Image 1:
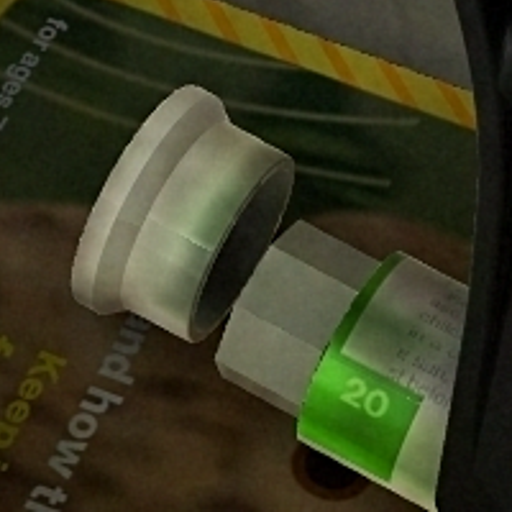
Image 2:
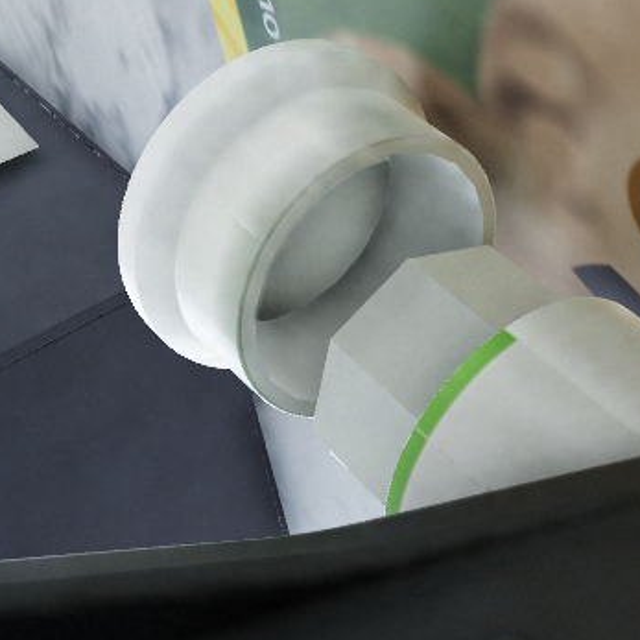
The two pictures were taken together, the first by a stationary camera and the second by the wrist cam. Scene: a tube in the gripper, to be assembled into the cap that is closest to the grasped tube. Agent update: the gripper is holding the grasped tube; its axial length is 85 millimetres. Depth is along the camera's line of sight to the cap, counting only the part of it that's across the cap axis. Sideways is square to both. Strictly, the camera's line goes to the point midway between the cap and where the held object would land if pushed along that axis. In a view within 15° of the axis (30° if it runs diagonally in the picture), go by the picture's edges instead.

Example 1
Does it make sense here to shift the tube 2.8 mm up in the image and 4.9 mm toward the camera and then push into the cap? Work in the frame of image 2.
Yes. It's already straight, so go ahead.
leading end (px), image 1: (260, 297)
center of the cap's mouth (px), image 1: (243, 250)
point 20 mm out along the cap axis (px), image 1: (369, 318)
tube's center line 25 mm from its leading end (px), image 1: (421, 384)
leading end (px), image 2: (422, 360)
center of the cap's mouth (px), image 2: (375, 280)
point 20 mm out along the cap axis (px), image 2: (522, 399)
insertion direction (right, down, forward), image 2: [-0.61, -0.40, 0.68]
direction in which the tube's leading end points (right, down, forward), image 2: [-0.60, -0.41, 0.69]
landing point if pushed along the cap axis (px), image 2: (382, 327)
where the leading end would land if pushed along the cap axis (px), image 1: (222, 277)

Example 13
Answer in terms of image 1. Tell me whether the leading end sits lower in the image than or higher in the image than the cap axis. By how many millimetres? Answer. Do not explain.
lower, 4.6 mm

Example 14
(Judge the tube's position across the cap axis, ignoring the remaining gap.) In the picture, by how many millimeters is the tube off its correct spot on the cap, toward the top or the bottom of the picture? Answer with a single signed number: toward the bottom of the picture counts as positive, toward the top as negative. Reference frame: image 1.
+4.6 mm
